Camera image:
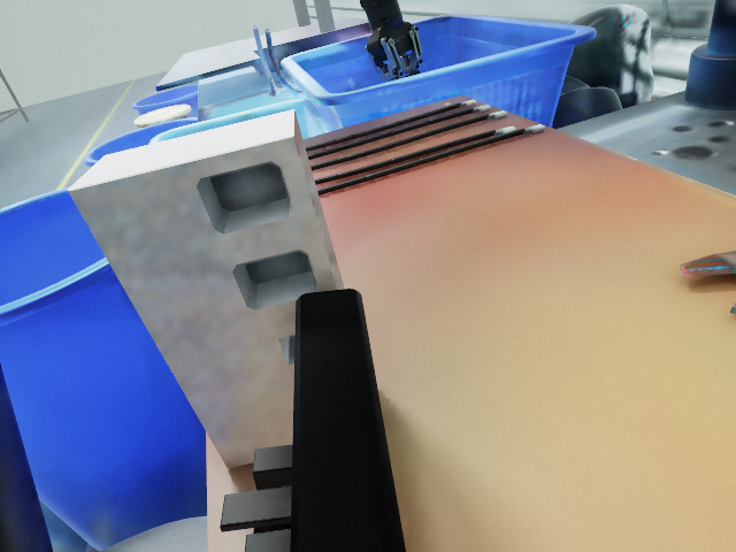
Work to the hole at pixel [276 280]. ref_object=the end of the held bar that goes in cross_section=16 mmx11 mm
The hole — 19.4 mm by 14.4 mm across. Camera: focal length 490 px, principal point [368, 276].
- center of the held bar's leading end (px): [329, 305]
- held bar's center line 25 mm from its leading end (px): [335, 376]
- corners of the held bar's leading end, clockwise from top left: [297, 290], [358, 284], [361, 319], [302, 326]
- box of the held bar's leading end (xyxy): [297, 284, 361, 326]
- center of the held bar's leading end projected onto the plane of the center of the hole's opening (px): [328, 291]
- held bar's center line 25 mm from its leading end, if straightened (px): [336, 373]
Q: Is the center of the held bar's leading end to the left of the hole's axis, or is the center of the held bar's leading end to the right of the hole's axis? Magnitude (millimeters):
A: 13.4 mm right
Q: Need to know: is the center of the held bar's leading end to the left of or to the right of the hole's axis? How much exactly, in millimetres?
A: 13.4 mm right
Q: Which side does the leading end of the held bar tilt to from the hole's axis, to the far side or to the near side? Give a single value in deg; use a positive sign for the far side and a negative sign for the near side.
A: -1.4
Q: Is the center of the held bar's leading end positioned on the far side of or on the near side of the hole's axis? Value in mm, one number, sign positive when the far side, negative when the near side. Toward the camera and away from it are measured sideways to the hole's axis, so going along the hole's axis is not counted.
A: +3.6
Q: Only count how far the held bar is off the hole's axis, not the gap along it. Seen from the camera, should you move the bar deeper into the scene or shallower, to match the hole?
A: Shallower
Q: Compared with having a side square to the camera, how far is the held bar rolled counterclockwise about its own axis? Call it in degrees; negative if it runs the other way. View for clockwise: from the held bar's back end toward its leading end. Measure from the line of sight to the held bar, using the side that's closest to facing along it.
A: +1.7
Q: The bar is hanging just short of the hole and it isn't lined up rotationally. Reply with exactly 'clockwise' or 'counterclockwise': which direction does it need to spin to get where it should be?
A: counterclockwise
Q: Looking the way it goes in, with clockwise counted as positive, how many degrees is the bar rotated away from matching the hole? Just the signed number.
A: +8.7
